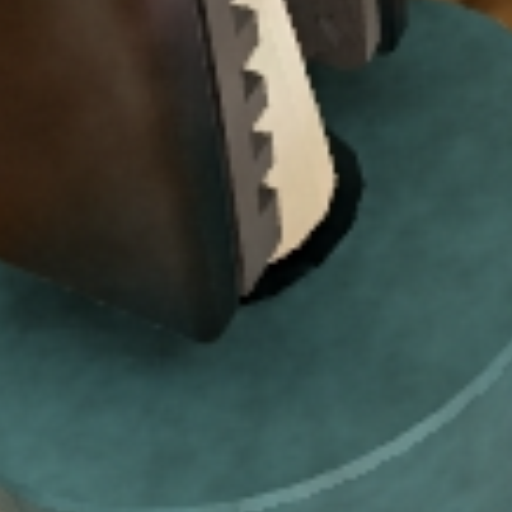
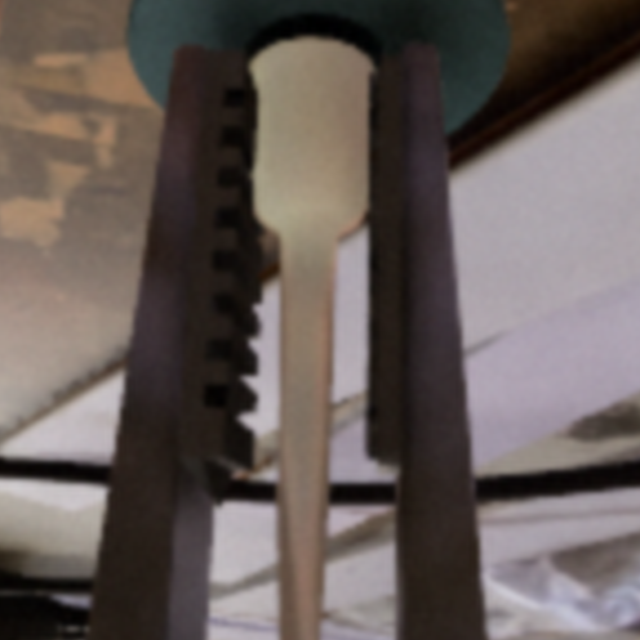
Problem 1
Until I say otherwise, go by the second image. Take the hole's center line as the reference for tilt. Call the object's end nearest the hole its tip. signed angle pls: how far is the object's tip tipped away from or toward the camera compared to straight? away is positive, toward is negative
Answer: -7°
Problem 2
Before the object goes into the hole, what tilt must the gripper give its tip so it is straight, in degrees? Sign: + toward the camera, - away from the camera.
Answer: -7°
